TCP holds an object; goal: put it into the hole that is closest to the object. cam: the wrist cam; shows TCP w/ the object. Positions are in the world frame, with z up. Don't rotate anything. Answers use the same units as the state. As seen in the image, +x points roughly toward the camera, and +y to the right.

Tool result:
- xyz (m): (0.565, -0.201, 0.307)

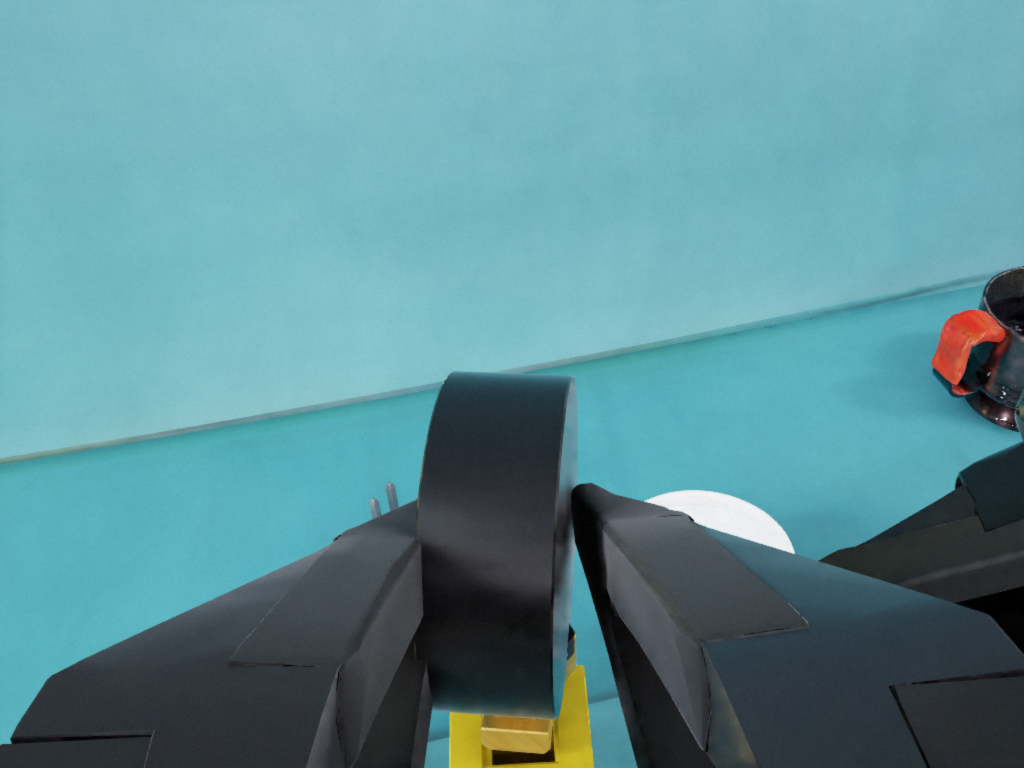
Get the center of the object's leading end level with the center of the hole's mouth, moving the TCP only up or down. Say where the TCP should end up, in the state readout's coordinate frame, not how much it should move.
(0.565, -0.201, 0.303)
